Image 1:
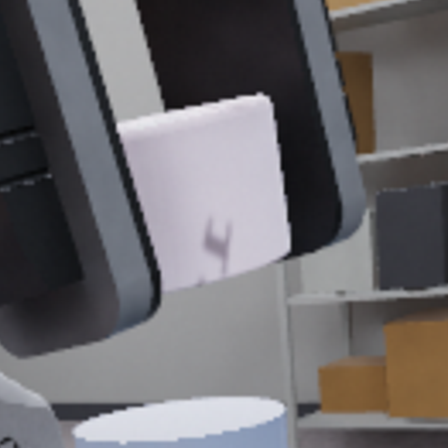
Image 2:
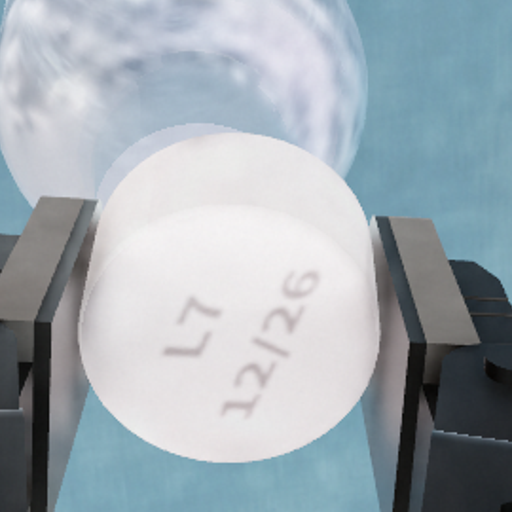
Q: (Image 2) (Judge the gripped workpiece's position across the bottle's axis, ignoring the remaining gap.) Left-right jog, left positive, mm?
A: 3.7 mm
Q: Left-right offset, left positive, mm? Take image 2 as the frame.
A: -3.7 mm
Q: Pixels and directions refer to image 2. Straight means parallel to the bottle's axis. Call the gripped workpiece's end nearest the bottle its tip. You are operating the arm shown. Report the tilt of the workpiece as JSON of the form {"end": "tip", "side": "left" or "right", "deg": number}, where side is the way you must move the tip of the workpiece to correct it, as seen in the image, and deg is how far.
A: {"end": "tip", "side": "left", "deg": 6}
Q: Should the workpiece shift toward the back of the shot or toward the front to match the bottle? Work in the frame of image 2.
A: Toward the back
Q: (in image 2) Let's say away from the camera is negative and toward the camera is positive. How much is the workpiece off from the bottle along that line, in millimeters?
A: +3.1 mm
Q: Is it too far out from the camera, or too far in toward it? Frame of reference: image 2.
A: Too far in toward the camera, 3.1 mm.
